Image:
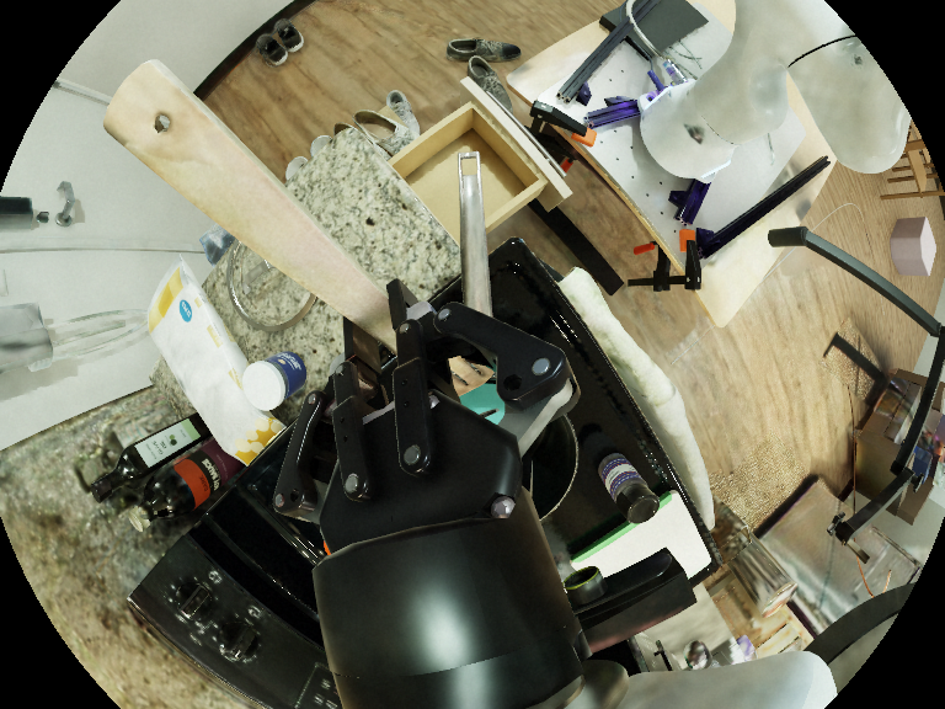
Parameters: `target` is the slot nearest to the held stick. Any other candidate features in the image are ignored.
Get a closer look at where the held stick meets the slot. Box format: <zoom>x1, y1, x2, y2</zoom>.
<zoom>300, 210, 600, 510</zoom>
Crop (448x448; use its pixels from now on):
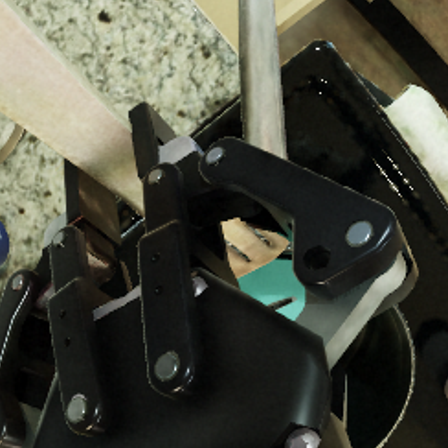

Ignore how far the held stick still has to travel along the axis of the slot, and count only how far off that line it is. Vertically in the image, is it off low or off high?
High

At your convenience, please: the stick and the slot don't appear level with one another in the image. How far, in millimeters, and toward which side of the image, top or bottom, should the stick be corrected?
Toward the bottom, 22.8 mm

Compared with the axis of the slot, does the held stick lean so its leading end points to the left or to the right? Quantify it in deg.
right, 13°

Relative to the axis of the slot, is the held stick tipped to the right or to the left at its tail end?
left

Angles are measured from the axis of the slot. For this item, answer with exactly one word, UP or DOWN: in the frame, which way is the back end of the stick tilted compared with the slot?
UP

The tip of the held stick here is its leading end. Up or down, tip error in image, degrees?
Down 10°

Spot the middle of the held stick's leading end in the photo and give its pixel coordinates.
[256, 266]

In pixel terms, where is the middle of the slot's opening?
[257, 313]

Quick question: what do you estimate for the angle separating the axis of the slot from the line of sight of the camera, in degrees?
9°

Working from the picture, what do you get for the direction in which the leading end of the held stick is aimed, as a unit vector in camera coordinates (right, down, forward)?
[0.37, 0.38, 0.85]

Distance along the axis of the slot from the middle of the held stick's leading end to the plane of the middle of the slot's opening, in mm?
Can't tell exactly from nearly end-on: probably 50 to 88 mm. A look from the side would settle it.

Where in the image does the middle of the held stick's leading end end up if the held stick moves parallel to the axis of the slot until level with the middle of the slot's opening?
[275, 281]
